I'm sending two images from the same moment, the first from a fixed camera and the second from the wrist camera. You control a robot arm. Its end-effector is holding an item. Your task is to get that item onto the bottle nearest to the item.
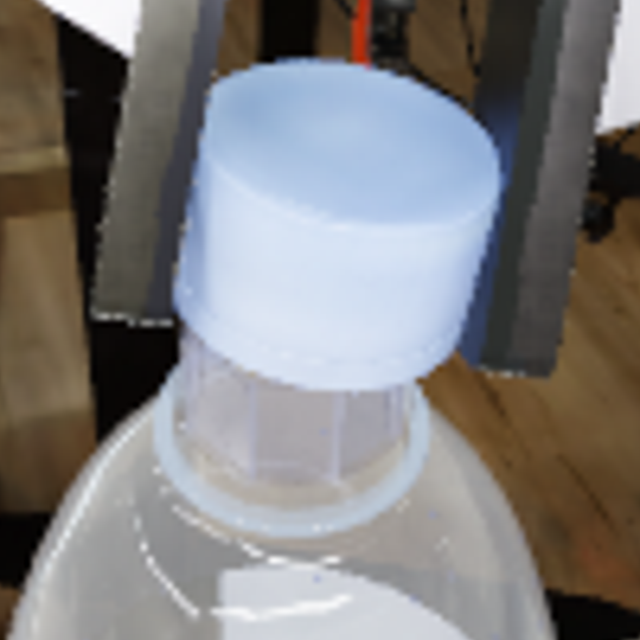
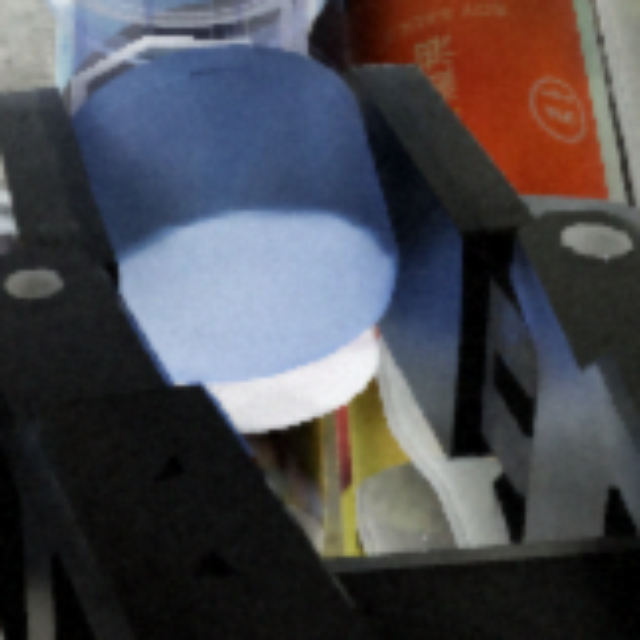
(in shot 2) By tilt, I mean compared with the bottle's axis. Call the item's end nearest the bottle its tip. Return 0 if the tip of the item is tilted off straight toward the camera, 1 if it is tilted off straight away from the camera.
1

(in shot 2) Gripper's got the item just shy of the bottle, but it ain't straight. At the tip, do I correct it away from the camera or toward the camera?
Toward

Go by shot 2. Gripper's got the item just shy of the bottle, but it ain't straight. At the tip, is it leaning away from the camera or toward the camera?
Away

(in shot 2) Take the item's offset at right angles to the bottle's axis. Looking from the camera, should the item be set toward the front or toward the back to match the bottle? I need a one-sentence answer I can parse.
It should be set toward the front.

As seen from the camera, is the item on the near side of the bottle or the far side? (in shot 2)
far

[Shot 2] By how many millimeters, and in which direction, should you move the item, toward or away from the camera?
1.4 mm toward the camera

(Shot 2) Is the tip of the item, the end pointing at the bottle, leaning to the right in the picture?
No

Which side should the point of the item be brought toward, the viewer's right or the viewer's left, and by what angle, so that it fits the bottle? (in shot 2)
The viewer's right, 8°

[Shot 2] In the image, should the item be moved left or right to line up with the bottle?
Left
